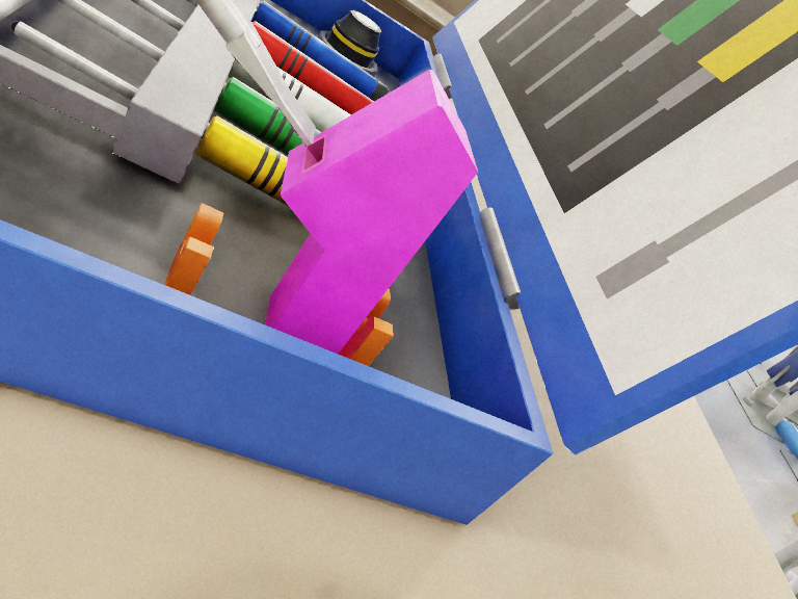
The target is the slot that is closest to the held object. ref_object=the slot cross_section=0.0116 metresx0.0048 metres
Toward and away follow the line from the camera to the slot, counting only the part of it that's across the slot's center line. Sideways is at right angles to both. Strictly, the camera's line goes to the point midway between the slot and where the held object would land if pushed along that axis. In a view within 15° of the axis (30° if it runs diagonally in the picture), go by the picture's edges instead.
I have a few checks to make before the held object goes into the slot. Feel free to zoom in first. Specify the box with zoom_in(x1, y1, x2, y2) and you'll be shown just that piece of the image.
zoom_in(190, 10, 390, 210)
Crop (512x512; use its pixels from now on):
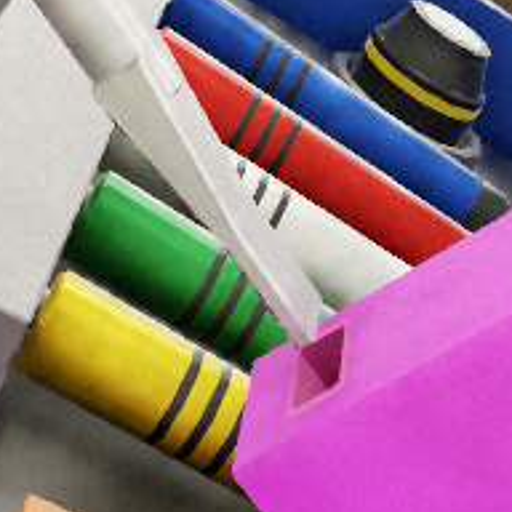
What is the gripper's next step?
Move the held object 1.5 mm left and 2.4 mm toward the camera. Then slide it straight in.
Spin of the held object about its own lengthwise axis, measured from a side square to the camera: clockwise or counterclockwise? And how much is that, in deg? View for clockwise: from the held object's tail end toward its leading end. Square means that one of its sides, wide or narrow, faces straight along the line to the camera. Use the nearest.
clockwise, 17°
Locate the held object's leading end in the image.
[311, 326]
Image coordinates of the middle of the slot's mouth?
[319, 366]
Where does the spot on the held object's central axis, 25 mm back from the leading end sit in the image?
[130, 70]
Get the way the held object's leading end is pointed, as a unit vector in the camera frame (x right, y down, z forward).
[0.50, 0.67, 0.56]
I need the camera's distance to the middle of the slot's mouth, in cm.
14.6 cm
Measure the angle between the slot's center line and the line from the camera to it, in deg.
70°
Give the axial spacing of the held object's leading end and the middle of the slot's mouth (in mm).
2.4 mm
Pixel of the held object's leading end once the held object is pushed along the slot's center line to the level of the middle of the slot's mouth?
[327, 348]
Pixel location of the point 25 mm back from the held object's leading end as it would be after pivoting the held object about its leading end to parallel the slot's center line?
[129, 72]
